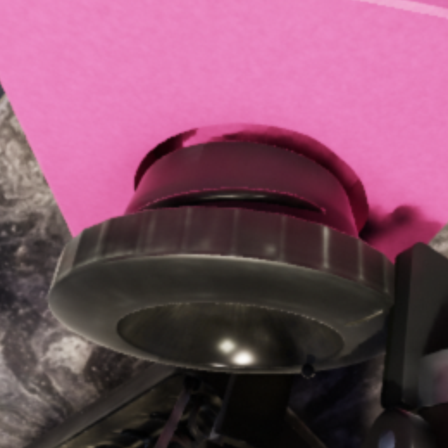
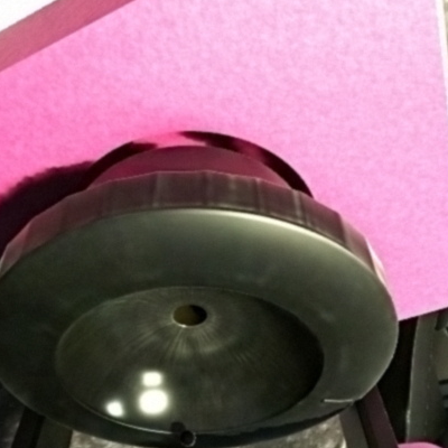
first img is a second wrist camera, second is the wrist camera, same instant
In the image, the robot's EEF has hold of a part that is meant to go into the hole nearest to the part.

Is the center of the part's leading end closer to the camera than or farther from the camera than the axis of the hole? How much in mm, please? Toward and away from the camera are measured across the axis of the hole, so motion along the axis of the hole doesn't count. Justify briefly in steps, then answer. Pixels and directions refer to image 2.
Image 2: leading end at (189, 243), hole at (187, 248)
Image 1: leading end at (245, 209), hole at (253, 209)
Let g be the gap along the axis, d the offset away from image 2's camera, and s the offset to the right in image 2
s ≈ 0.5 mm
In image 2 it looks -1.2 mm out along the axis: 0.68 g + 0.73 d = -1.2
In image 1 it looks -2.5 mm across the axis (right is positive): 0.89 d + 0.46 s = -2.5
Solving: g = 1.5 mm, d = -3.1 mm
Answer: closer, 3.1 mm
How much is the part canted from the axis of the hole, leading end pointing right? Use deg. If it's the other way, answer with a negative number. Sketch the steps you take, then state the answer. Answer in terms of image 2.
Leading end at (189, 243)
30 mm back along its center line: (189, 330)
If it were straight, that would be at (192, 329)
The difference has a component of 3.3 px left
At about 4.19 px/mm, that's 3.3 / 4.19 = 0.8 mm
Its tail end leans asin(0.8 / 30) = 2° that way, so its leading end points right
Answer: 2
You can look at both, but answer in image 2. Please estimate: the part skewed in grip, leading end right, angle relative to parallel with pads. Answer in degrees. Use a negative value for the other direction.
0
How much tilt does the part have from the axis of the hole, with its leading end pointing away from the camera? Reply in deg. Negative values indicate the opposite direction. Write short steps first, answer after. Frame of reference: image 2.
Leading end at (189, 243)
30 mm back along its center line: (189, 330)
If it were straight, that would be at (192, 329)
The difference has a component of 1.4 px farther from the camera
At about 2.58 px/mm, that's 1.4 / 2.58 = 0.5 mm
Its tail end leans asin(0.5 / 30) = 1° that way, so its leading end points closer to the camera
Answer: -1
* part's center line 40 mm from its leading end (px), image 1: (233, 335)
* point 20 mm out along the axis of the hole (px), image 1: (248, 265)
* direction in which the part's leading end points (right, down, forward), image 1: [0.04, -0.87, 0.50]
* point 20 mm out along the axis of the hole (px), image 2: (189, 301)
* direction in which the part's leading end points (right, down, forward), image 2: [-0.01, -0.75, 0.67]
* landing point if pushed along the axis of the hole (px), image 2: (189, 240)
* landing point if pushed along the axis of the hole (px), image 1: (246, 205)
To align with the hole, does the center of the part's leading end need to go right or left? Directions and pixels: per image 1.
right
